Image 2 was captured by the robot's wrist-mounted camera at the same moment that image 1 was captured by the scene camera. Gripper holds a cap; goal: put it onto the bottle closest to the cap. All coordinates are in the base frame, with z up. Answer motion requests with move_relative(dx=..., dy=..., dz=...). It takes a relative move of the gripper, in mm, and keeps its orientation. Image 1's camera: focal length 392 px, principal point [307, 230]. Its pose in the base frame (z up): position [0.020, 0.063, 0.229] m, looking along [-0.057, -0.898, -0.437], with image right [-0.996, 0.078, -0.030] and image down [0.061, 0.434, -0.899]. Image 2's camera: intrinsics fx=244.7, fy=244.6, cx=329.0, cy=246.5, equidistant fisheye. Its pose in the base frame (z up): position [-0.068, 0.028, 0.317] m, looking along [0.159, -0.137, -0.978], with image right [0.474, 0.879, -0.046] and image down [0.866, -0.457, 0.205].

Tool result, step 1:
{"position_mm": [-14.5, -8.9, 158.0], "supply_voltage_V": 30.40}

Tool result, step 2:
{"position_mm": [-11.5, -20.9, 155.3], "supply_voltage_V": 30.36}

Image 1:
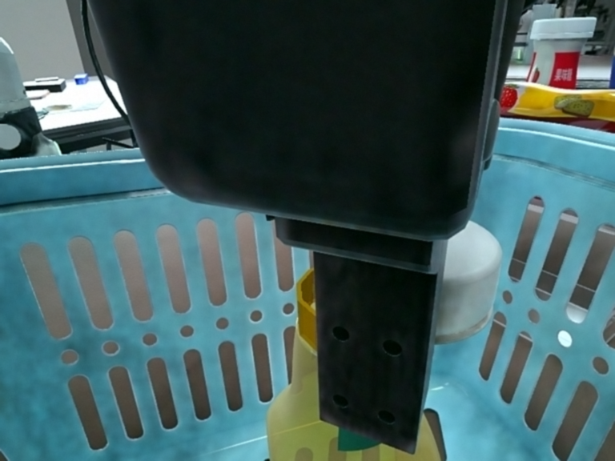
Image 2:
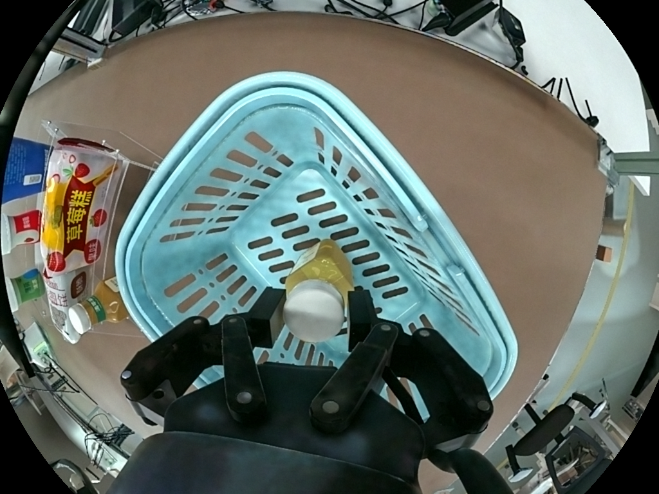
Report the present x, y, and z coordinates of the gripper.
[-11.5, -20.9, 155.3]
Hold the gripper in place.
move_relative(dx=0.0, dy=0.0, dz=0.0)
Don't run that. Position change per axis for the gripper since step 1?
[3.0, -12.0, -2.7]
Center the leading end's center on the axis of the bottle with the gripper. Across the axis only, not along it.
move_relative(dx=13.7, dy=-12.1, dz=0.0)
